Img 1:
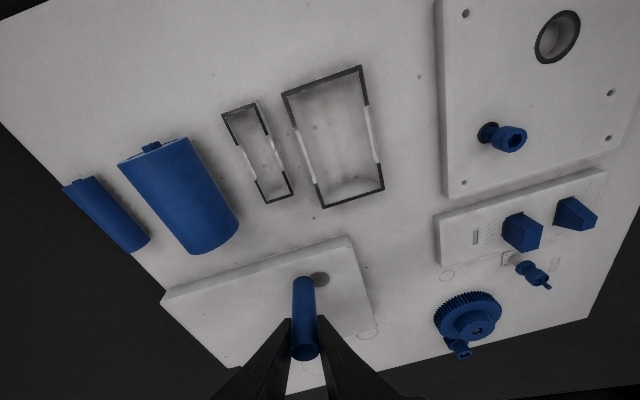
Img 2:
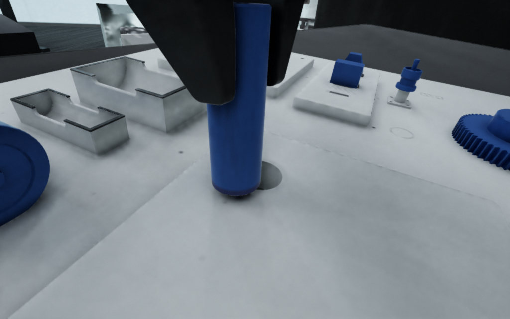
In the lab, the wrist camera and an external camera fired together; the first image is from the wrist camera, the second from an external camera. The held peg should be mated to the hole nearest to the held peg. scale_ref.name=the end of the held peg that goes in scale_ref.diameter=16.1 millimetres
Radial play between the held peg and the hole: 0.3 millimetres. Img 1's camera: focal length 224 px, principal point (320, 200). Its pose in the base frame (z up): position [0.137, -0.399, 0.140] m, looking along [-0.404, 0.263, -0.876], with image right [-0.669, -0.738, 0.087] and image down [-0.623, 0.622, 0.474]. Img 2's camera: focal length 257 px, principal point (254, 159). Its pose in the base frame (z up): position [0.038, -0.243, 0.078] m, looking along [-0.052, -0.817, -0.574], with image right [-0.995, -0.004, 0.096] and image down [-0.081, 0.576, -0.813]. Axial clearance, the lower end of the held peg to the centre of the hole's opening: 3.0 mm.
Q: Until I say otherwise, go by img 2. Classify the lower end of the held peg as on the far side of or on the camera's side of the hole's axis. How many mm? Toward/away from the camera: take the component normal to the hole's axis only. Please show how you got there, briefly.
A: Img 2: leading end at (236, 181), hole at (259, 174)
Img 1: leading end at (303, 283), hole at (318, 279)
Let g be the gap along the axis, d the offset away from img 2's camera, and s the offset to the right in img 2
s ≈ -7.7 mm
In img 2 it looks -3.3 mm out along the axis: 0.79 g + 0.62 d + 0.03 s = -3.3
In img 1 it looks 1.5 mm out along the axis: 0.75 g - 0.39 d + 0.54 s = 1.5
Solving: g = 3.0 mm, d = -8.8 mm
Answer: camera's side, 8.8 mm

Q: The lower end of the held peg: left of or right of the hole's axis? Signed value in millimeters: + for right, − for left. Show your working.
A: Leading end at (236, 181), hole at (259, 174)
Gap along the axis ≈ 3.0 mm
Pushed straight in, it lands at (235, 187)
Its miss has a component of 21.9 px left
Scale that way ≈ 2.86 px/mm
Offset = 21.9 / 2.86 = 7.7 mm
Answer: -7.7

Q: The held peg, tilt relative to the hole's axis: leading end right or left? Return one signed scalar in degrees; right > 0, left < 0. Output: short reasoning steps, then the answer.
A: Leading end at (236, 181)
50 mm back along its center line: (237, 3)
If it were straight, that would be at (248, 4)
The difference has a component of 12.7 px left
At about 4.53 px/mm, that's 12.7 / 4.53 = 2.8 mm
Its rear end leans asin(2.8 / 50) = 3° that way, so its leading end points right
Answer: 3

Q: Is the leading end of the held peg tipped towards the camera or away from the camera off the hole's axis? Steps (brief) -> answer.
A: Leading end at (236, 181)
50 mm back along its center line: (237, 3)
If it were straight, that would be at (248, 4)
The difference has a component of 1.3 px away from the camera
At about 0.52 px/mm, that's 1.3 / 0.52 = 2.5 mm
Its rear end leans asin(2.5 / 50) = 3° that way, so its leading end points towards the camera
Answer: towards
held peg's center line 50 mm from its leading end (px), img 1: (305, 353)
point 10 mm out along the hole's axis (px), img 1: (319, 290)
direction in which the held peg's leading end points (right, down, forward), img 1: [-0.09, -0.41, 0.91]
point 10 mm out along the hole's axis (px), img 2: (262, 151)
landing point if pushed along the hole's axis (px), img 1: (303, 280)
